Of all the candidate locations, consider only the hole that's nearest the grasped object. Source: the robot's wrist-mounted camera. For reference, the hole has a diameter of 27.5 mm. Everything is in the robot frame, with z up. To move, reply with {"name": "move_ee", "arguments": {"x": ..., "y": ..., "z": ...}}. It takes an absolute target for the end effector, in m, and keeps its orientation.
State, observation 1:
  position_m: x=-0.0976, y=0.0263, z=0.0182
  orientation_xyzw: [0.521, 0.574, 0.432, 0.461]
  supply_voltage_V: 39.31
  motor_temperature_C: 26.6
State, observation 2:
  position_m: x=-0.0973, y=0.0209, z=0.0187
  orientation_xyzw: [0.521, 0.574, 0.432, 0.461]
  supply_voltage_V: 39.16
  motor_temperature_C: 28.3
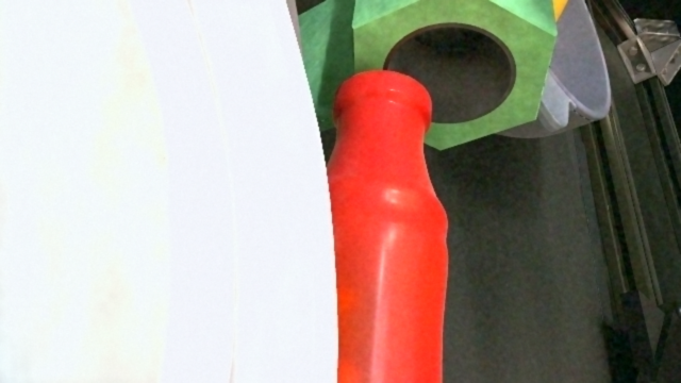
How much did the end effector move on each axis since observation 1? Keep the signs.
x=0.0003, y=-0.0054, z=0.0005
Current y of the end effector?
0.0209
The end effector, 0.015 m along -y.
{"name": "move_ee", "arguments": {"x": -0.0973, "y": 0.0059, "z": 0.0187}}
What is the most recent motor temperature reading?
28.3 C
